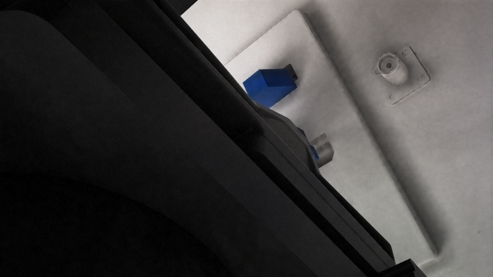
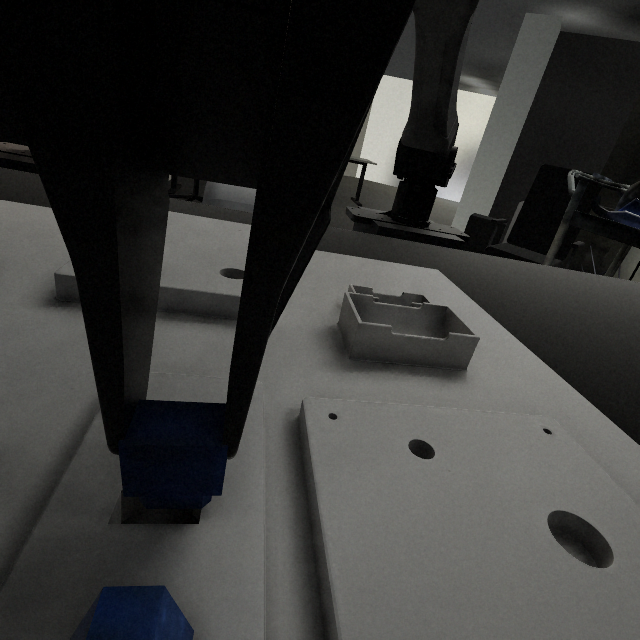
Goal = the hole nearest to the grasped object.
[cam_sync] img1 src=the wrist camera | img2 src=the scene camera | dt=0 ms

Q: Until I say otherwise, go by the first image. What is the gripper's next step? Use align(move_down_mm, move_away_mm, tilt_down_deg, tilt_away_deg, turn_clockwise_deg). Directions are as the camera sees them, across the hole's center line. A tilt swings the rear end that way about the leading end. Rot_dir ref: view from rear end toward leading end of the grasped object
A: align(-2.6, -2.9, 5, -4, 1)
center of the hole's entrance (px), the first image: (310, 157)
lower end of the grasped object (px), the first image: (299, 161)
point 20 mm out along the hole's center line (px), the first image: (286, 151)
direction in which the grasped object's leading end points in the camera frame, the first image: [0.59, 0.24, 0.77]
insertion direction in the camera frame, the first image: [0.56, 0.15, 0.82]
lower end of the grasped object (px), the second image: (177, 493)
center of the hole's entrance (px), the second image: (160, 502)
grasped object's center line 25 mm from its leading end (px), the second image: (179, 424)
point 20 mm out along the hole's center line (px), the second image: (162, 442)
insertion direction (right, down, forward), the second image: [-0.20, 0.88, 0.43]
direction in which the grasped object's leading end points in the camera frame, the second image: [-0.21, 0.82, 0.53]
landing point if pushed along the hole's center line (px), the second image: (176, 502)
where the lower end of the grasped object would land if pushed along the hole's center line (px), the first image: (302, 161)
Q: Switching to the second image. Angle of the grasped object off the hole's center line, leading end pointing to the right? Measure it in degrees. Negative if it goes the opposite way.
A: 1
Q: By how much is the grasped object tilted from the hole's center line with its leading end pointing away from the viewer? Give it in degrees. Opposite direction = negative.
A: 6
